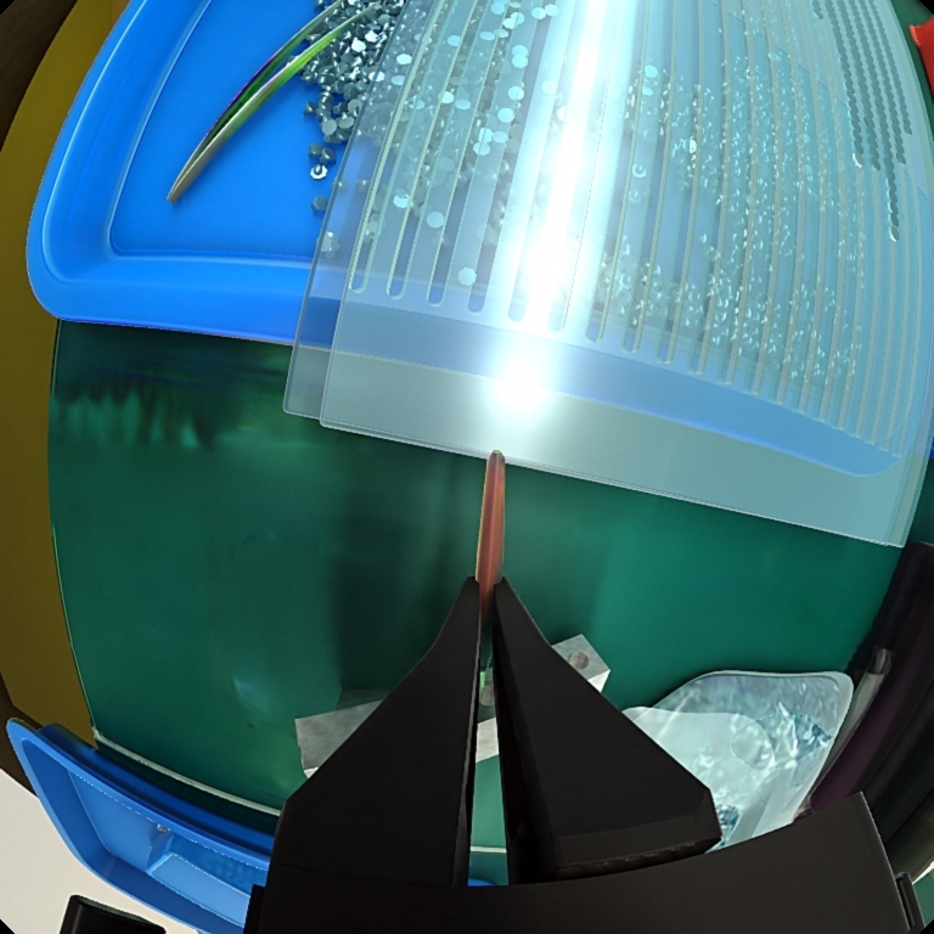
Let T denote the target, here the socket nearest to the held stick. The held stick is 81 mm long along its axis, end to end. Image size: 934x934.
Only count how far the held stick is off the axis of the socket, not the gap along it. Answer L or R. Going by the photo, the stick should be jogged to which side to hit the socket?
R
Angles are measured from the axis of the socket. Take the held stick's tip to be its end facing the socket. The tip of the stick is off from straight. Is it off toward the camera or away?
toward
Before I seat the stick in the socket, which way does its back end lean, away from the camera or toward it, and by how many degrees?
Away from the camera, by 2 degrees.
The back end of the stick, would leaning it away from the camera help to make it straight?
No
